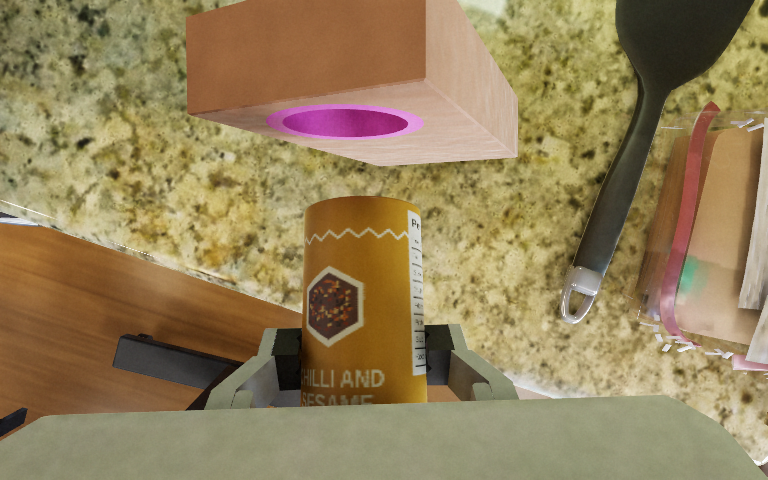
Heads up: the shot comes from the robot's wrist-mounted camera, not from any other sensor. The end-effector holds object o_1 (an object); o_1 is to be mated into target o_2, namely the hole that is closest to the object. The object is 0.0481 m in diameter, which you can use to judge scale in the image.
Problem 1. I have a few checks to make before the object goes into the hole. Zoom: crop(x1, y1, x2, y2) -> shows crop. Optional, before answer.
crop(170, 10, 640, 480)
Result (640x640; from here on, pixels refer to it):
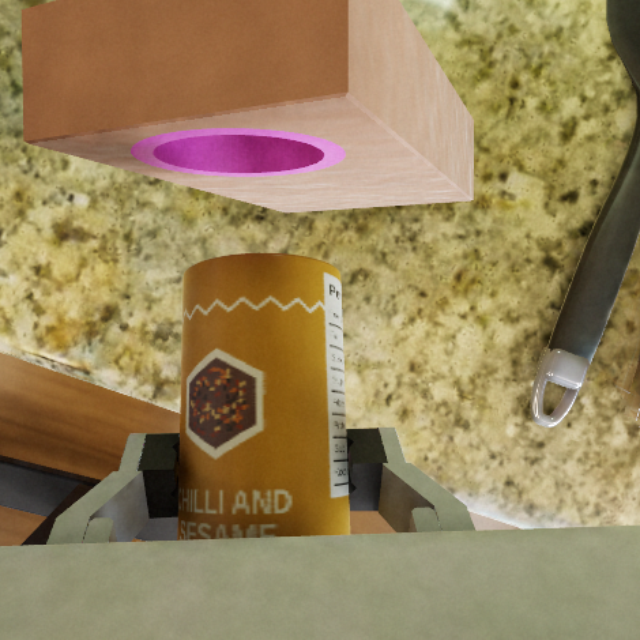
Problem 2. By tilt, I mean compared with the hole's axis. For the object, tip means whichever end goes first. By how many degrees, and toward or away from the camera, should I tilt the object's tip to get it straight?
15 degrees, toward the camera.
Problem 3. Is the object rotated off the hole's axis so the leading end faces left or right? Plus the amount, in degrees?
0°
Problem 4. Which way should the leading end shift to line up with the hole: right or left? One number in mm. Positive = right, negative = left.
-6.7
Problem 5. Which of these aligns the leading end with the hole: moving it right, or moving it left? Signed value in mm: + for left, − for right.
6.7
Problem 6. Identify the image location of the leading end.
(262, 276)
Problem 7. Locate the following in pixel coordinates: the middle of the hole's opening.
(239, 156)
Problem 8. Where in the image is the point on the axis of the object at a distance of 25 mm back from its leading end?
(263, 357)
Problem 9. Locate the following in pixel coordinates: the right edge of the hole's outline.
(323, 157)
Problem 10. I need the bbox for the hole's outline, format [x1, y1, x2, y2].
[153, 134, 324, 173]
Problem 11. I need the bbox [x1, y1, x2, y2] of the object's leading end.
[183, 251, 340, 296]
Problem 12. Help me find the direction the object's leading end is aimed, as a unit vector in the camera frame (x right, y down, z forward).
[-0.02, -0.98, 0.22]
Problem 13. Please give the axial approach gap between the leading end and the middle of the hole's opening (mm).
36.9
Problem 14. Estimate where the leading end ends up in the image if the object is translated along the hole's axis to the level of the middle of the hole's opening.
(261, 156)
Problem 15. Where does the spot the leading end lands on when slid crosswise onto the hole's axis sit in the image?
(240, 276)
